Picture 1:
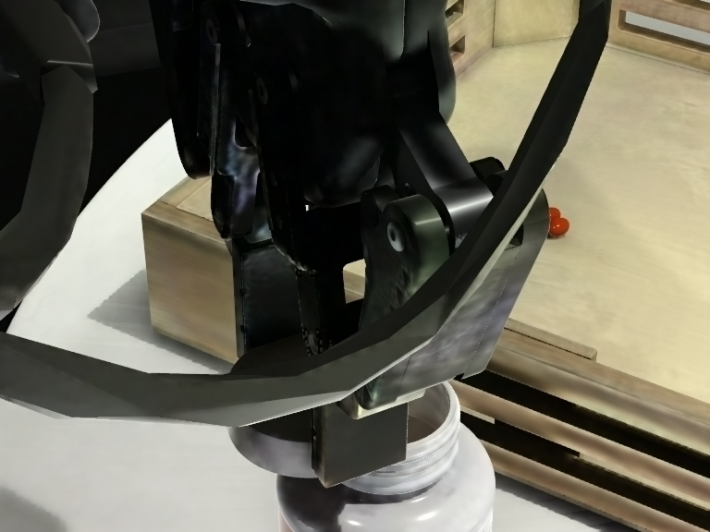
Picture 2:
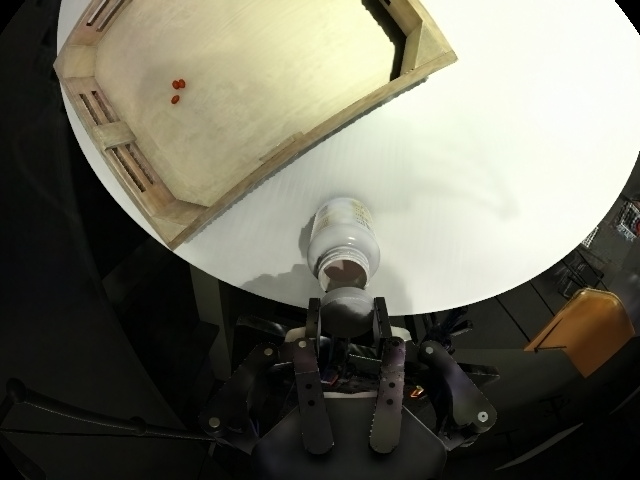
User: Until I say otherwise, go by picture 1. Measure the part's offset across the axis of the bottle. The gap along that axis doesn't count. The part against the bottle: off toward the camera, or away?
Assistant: toward the camera

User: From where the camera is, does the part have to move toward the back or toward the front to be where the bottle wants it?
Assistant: back

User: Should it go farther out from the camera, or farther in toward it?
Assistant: Farther out from the camera, 12.1 mm.

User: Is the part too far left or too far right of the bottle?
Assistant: left

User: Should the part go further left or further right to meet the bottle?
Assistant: right
